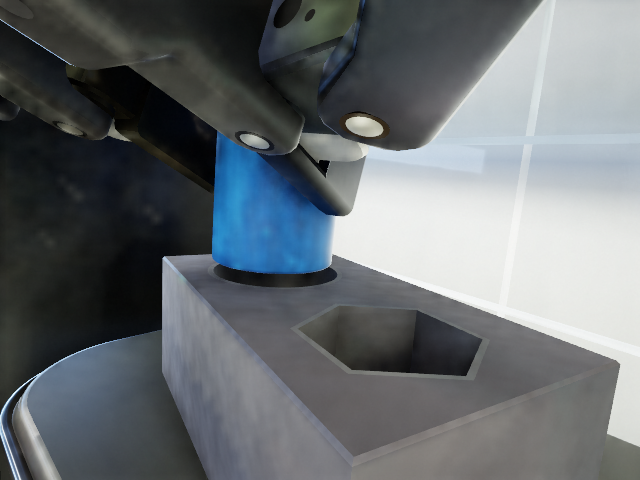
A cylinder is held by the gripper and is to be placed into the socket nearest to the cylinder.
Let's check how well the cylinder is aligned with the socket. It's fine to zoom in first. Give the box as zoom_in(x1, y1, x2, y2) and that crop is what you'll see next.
zoom_in(190, 130, 430, 370)
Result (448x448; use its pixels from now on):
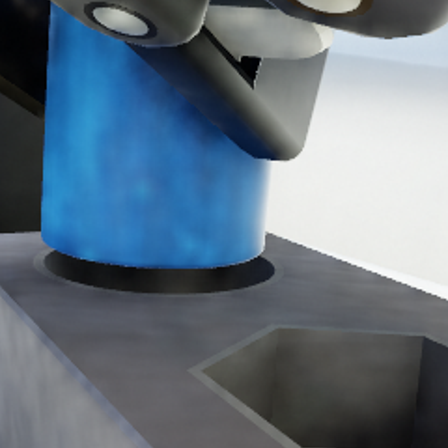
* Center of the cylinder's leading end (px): [154, 243]
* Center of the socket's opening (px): [161, 262]
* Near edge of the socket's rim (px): [160, 294]
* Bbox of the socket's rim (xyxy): [43, 238, 275, 294]
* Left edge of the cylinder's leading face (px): [42, 236]
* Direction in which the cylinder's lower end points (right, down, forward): [-0.08, 0.98, 0.16]
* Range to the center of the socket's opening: 11.3 cm

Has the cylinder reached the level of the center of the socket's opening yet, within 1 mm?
No
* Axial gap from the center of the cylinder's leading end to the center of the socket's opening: 0.0032 m
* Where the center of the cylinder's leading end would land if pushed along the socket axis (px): [153, 264]
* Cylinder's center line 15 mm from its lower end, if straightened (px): [159, 138]
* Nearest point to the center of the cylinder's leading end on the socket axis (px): [162, 241]

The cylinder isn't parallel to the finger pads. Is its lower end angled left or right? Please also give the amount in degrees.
0.8° right

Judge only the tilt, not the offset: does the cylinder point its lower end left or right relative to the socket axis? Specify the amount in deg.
0.8° left

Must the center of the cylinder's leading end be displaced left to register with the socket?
No

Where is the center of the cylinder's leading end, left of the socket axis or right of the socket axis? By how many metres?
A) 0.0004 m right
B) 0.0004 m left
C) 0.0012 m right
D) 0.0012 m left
D
